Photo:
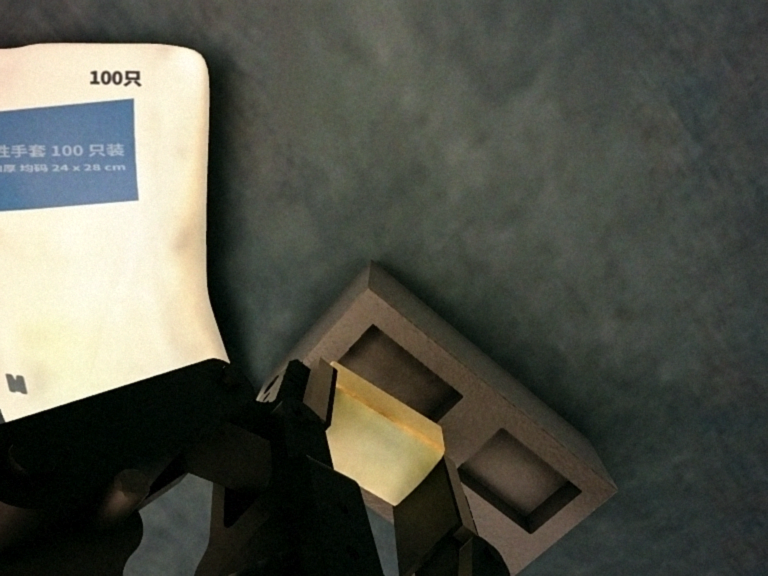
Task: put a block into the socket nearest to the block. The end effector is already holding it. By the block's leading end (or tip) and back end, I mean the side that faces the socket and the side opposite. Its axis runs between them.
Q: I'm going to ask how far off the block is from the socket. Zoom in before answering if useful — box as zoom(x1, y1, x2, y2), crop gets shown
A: zoom(230, 230, 540, 540)
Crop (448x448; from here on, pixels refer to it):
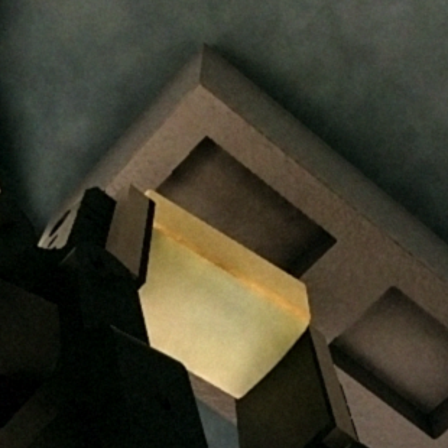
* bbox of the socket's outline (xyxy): [134, 134, 338, 311]

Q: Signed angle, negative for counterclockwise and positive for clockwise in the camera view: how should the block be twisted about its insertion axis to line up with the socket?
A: 7°

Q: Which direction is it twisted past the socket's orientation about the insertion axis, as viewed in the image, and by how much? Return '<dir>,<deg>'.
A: counterclockwise,7

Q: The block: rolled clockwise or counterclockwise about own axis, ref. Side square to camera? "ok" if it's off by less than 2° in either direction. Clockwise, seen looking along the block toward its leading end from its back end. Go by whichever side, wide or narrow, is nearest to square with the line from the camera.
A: clockwise
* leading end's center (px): (197, 274)

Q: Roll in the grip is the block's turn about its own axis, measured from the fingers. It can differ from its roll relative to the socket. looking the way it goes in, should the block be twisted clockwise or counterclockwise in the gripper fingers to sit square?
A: clockwise
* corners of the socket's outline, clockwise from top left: (206, 134), (338, 240), (264, 311), (134, 213)

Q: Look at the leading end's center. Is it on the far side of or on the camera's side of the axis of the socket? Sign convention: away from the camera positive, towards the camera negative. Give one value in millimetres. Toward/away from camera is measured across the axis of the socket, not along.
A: -0.2
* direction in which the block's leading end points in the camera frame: [0.02, -0.30, 0.95]
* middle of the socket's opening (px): (236, 226)

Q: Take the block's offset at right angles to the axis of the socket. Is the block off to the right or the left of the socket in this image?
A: The left

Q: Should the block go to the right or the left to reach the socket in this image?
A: The right
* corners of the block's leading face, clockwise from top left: (149, 185), (304, 280), (242, 357), (90, 267)
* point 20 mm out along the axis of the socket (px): (236, 270)
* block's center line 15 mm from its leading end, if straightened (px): (194, 314)
